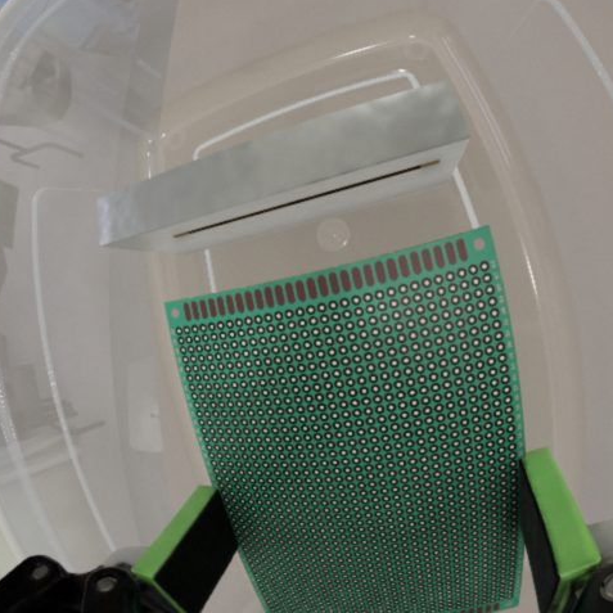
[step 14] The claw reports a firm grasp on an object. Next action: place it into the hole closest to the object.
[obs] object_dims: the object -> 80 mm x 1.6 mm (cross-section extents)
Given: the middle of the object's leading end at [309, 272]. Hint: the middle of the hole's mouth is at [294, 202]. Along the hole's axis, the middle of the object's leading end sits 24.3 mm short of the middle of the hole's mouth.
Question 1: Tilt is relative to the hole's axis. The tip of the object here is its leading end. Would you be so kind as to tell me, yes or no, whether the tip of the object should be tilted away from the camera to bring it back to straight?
Yes
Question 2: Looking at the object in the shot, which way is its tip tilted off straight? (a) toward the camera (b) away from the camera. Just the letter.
a
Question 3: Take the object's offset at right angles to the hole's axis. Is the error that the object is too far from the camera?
No
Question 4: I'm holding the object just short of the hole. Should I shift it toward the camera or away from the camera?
I should shift it away from the camera.
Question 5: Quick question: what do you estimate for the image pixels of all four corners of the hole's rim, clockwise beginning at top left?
[185, 232], [420, 165], [420, 168], [190, 233]
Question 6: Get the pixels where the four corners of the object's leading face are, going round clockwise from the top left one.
[163, 302], [488, 224], [486, 225], [167, 301]
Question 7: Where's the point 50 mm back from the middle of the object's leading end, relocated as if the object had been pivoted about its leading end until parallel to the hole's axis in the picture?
[353, 475]
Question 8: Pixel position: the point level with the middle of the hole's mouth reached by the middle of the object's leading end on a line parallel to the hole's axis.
[286, 169]
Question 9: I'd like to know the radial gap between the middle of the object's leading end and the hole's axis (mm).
32 mm
